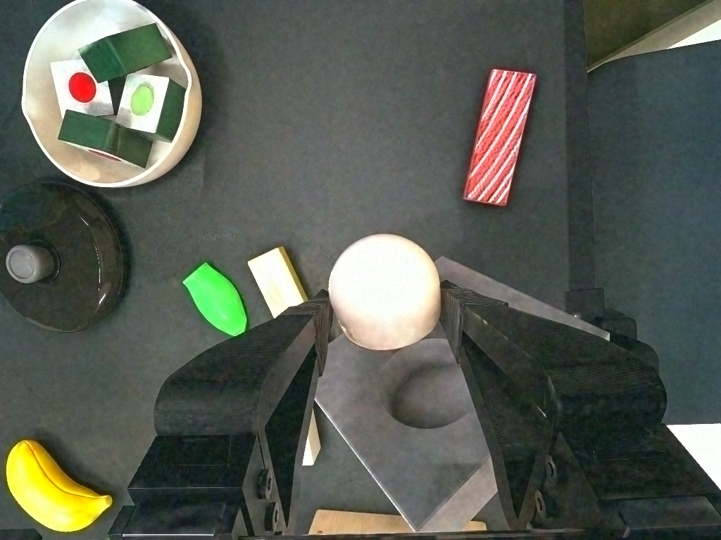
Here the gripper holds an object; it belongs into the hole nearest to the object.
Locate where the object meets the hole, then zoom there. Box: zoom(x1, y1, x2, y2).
zoom(280, 200, 620, 540)
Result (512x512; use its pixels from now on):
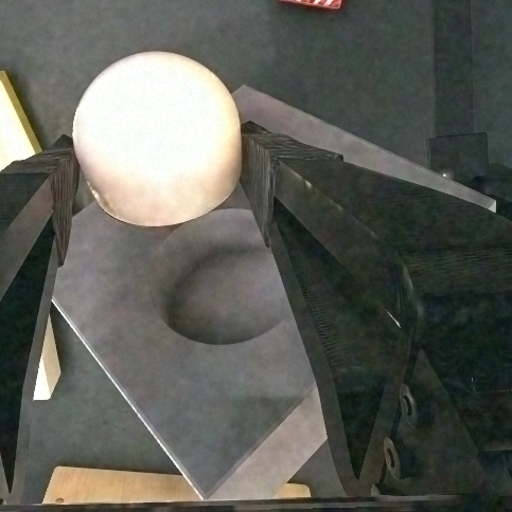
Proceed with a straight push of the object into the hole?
No. Tilt the object's back end 7 deg left and 2 deg towards the camera, pivoting on its leading end. Shift the object 4.4 mm right and 10.1 mm towards the camera. Then slide it straight in.
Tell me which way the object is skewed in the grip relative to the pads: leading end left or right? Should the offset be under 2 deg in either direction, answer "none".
right
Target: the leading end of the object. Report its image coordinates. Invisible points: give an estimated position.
x=166, y=174
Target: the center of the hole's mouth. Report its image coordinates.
x=223, y=270
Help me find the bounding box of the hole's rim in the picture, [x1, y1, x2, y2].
[148, 208, 305, 344]
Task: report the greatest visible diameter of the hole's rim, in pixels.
158
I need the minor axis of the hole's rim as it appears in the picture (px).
133
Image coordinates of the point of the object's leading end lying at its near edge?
x=186, y=226
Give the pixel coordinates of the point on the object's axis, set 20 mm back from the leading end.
x=150, y=108
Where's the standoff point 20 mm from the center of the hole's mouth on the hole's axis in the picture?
x=204, y=221
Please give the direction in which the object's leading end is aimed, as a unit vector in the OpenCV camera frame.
[0.22, 0.81, 0.54]
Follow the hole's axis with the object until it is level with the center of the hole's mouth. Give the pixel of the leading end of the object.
x=196, y=247
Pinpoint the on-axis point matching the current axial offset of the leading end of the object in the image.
x=194, y=195
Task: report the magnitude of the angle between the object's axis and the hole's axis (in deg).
8
